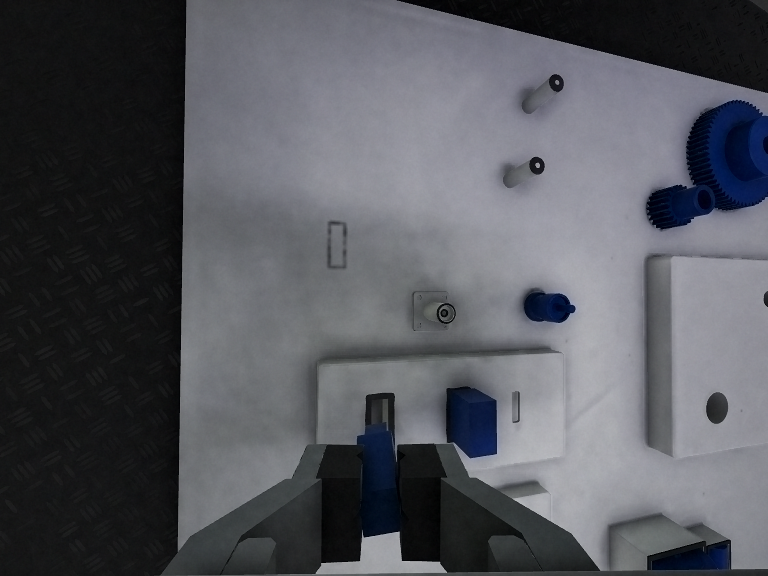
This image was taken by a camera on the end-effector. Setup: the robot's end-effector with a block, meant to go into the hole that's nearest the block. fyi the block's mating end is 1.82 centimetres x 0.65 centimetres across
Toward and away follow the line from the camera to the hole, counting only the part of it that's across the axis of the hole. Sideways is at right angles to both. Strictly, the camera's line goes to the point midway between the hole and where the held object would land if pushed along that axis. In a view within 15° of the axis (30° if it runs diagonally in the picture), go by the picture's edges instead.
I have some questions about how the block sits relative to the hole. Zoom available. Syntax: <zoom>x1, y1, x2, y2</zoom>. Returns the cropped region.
<zoom>300, 330, 500, 530</zoom>
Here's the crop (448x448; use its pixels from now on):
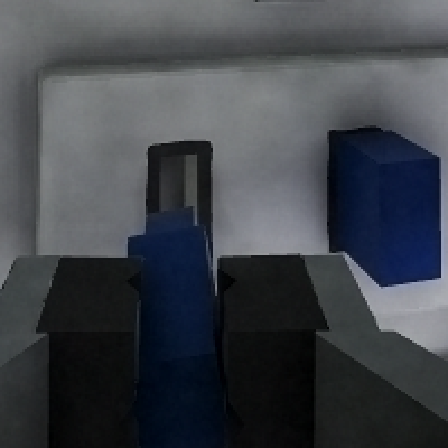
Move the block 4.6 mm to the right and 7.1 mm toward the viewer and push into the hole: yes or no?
No. That move goes the wrong way. Tilt the block's back end 12.3 degrees to the right and 7.5 degrees away from the viewer, pivoting on its leading end. Roll it 9.7 degrees clockwise, as seen from its back end. Move the block 4.6 mm to the right and 7.1 mm away from the viewer. Then push it straight in.
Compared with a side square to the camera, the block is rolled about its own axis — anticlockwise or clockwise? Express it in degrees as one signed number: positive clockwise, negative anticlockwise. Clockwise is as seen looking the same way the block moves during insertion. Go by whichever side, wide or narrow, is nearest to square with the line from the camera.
-10.4
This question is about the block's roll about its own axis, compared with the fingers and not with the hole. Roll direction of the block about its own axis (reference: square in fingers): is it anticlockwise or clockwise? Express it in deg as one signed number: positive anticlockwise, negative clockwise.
+9.7
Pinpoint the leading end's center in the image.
(181, 276)
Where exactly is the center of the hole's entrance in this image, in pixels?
(179, 208)
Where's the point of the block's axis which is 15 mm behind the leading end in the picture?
(180, 342)
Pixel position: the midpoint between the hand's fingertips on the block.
(180, 308)
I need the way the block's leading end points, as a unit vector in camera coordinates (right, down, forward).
[0.00, 0.03, 1.00]
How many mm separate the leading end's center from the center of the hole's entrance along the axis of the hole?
31.2 mm
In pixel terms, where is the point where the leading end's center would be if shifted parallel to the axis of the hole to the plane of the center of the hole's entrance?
(139, 189)
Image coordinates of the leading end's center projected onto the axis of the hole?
(232, 300)
